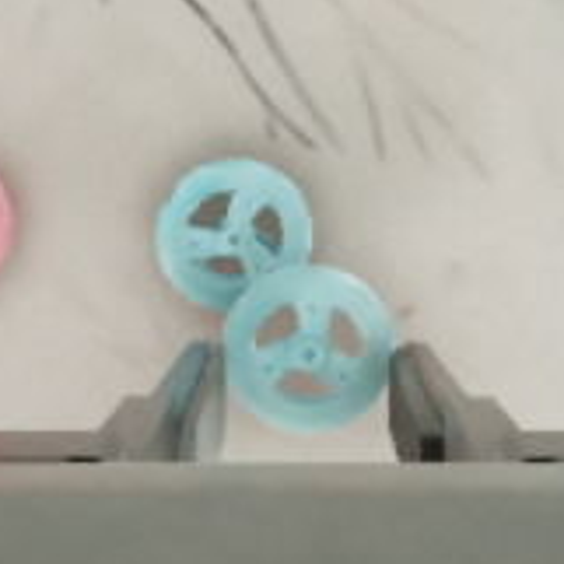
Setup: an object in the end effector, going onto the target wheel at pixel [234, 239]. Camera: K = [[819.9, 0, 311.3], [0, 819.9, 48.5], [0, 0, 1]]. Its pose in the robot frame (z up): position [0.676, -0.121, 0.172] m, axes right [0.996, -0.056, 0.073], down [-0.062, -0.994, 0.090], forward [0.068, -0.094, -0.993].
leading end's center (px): (308, 342)
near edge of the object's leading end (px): (303, 261)
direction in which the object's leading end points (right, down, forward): [-0.01, -0.09, 1.00]
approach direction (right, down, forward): [-0.07, -0.09, 0.99]
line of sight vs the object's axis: 25°
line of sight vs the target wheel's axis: 18°
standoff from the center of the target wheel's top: 14 mm
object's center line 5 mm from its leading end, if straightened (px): (310, 355)
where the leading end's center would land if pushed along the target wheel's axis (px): (303, 310)
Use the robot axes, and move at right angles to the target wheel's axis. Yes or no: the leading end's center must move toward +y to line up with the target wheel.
yes
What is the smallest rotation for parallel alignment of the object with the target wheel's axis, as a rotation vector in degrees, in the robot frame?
[0, 4, 0]
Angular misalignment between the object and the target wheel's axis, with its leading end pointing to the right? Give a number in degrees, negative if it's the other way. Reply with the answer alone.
4
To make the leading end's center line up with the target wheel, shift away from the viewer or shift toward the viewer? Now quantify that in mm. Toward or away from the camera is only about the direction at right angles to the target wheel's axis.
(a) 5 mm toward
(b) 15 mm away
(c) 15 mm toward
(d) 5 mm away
c
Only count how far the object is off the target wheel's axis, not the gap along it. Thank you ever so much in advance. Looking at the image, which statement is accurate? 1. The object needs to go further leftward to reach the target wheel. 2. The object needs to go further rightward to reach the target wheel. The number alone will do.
1
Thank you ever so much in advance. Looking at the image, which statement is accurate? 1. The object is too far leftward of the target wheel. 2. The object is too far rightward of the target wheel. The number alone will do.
2
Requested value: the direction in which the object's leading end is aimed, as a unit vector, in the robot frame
[0.07, 0.00, -1.00]
